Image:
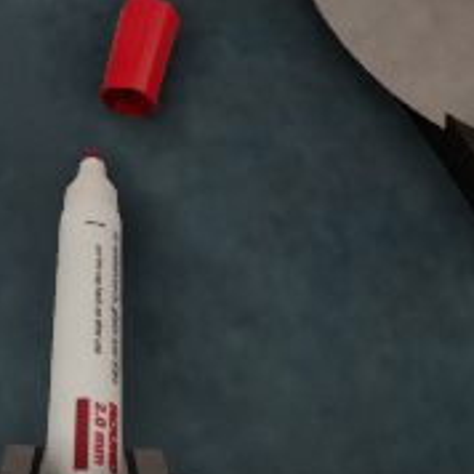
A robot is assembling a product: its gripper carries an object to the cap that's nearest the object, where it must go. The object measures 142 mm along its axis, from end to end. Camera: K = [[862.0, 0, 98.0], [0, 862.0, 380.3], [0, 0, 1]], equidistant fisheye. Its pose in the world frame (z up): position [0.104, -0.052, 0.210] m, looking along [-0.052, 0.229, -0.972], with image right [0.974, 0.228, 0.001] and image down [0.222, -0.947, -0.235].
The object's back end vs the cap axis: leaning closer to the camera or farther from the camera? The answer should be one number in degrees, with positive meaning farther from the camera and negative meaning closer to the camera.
-23

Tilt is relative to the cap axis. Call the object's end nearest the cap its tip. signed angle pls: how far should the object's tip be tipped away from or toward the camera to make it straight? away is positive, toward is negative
-23°

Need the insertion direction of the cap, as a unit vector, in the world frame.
[0.00, 1.00, 0.00]

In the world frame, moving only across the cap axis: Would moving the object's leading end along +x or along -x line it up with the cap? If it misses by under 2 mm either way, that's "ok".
+x

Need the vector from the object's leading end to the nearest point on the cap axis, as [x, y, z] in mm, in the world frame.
[5.1, 0.0, -2.2]

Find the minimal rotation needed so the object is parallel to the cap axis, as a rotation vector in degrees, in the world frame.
[22, 0, -12]

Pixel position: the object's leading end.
(92, 152)

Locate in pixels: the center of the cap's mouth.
(127, 101)

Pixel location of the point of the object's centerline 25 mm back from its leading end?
(90, 218)

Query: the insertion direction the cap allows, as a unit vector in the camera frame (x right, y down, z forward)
[0.23, -0.95, 0.23]

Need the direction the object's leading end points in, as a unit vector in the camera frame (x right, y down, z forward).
[0.01, -0.82, 0.58]

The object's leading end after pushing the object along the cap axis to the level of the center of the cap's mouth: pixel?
(108, 93)
